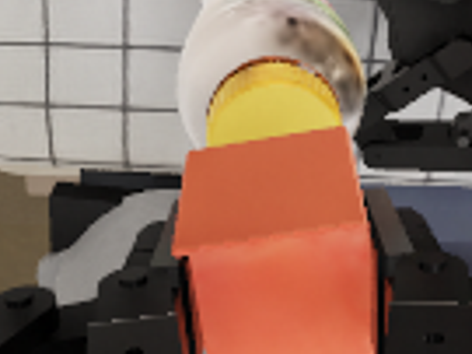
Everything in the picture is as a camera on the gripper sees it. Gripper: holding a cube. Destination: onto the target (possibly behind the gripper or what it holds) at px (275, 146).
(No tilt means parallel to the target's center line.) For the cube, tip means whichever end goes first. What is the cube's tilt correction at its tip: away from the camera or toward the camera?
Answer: The tip needs 7° away from the camera.

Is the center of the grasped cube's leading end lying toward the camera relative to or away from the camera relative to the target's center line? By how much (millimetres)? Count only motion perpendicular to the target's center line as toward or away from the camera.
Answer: Toward, 4 mm

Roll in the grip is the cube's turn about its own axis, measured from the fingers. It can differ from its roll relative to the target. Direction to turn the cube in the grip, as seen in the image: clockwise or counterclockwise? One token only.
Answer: clockwise

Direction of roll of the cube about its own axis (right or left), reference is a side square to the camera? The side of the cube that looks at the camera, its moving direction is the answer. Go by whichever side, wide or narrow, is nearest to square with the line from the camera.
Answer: Left

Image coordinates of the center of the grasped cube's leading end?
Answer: (279, 201)

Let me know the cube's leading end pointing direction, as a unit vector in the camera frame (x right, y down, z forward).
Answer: [0.01, -0.56, 0.83]

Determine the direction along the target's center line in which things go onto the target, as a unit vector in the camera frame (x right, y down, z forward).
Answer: [0.01, -0.46, 0.89]

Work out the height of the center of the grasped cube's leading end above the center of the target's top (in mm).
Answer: 37 mm

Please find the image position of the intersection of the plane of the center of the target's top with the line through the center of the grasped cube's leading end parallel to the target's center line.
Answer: (274, 135)
